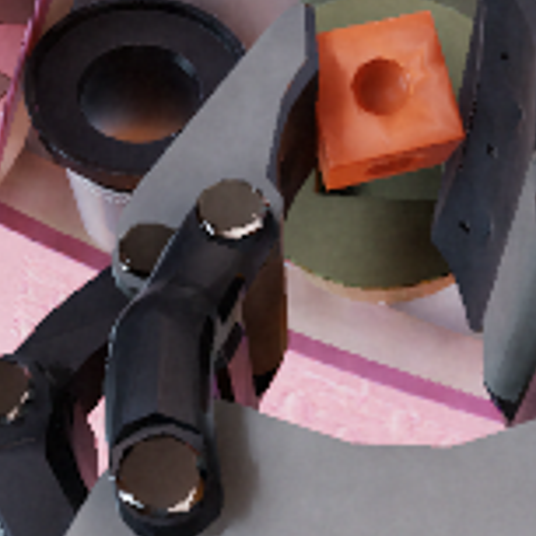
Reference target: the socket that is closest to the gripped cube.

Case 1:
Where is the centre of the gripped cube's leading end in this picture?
(371, 118)
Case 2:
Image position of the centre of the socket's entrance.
(381, 134)
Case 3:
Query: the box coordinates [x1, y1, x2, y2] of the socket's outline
[313, 70, 447, 200]
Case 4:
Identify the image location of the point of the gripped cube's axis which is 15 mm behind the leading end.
(379, 95)
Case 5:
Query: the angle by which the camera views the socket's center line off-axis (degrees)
14 deg
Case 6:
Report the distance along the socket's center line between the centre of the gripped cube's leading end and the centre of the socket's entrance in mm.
Hard to tell when looking along the axis: probably 7 to 25 mm. A side view would help.
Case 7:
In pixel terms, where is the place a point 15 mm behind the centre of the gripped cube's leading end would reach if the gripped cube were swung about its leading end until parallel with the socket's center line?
(369, 92)
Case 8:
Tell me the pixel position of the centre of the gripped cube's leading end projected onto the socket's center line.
(380, 106)
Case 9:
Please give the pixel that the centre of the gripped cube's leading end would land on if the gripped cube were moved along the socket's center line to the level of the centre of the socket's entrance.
(373, 145)
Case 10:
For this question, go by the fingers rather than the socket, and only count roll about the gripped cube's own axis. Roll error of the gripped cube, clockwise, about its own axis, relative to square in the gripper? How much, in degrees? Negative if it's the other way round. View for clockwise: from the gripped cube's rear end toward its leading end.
-15
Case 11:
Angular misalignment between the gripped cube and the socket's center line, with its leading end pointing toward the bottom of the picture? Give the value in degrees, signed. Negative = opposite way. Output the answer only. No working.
-2
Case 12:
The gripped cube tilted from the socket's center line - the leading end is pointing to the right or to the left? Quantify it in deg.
left, 6 deg
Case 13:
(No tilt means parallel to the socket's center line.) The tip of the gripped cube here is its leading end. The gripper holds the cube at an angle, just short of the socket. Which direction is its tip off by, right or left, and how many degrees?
Left, 6 degrees
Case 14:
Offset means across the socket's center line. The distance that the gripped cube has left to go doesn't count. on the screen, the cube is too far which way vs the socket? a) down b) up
a
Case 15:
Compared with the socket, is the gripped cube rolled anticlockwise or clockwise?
anticlockwise
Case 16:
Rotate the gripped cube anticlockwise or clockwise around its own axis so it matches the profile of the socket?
clockwise
